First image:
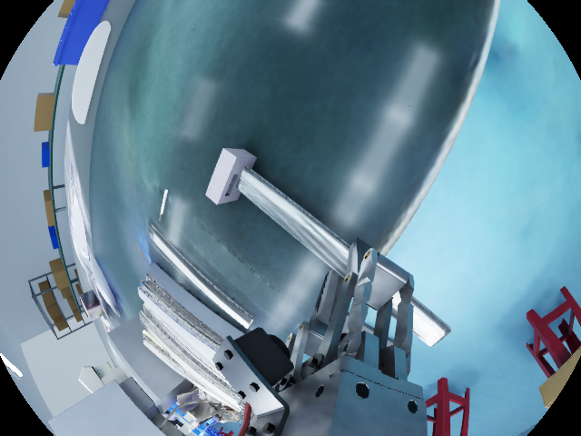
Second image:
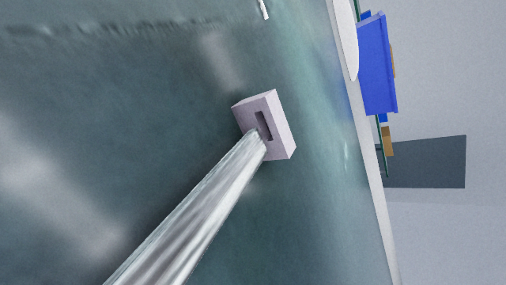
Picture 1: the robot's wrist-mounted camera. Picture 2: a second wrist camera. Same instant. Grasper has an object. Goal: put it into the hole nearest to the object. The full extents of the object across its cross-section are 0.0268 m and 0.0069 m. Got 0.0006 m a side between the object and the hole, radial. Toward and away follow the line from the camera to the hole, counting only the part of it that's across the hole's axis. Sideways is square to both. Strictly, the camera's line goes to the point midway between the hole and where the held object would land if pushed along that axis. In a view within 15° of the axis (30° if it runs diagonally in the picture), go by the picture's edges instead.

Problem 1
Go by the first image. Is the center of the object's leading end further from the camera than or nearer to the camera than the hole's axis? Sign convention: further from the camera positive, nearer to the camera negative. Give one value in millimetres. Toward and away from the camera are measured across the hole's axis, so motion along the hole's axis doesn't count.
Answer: +3
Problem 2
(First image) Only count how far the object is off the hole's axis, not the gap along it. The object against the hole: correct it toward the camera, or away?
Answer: toward the camera
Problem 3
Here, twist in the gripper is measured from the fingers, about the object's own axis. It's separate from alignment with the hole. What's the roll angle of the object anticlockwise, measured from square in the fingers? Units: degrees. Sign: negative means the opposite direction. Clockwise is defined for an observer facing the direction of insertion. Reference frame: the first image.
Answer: -1
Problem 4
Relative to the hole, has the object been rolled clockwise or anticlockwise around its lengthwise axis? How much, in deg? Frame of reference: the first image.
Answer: 0°
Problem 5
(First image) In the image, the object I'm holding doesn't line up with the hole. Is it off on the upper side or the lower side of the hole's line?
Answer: upper
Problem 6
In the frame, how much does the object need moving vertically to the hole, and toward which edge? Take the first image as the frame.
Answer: 14 mm, toward the bottom edge
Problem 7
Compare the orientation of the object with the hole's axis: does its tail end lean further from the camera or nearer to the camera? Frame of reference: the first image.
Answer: Nearer
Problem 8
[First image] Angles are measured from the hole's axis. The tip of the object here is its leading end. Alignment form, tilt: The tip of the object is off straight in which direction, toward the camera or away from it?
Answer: The tip is off straight by 4° away from the camera.
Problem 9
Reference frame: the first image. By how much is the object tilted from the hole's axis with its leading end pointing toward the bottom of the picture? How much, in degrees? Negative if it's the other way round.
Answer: -2
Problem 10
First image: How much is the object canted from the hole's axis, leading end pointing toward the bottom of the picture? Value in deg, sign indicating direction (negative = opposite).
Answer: -2
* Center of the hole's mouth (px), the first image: (231, 185)
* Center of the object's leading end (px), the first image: (241, 177)
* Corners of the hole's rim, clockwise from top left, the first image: (233, 174), (238, 173), (229, 195), (224, 196)
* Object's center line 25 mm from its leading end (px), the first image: (257, 189)
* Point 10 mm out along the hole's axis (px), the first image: (237, 190)
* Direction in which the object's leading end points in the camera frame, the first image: [-0.74, -0.60, 0.30]
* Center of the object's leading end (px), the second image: (259, 141)
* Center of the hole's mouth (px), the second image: (263, 126)
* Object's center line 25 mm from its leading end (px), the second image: (247, 156)
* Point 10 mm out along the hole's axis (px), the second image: (258, 132)
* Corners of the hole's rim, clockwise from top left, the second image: (253, 112), (261, 110), (273, 140), (265, 141)
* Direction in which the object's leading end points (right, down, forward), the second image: [0.39, -0.48, 0.78]
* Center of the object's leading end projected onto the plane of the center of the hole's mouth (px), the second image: (260, 139)
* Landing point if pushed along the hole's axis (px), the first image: (240, 175)
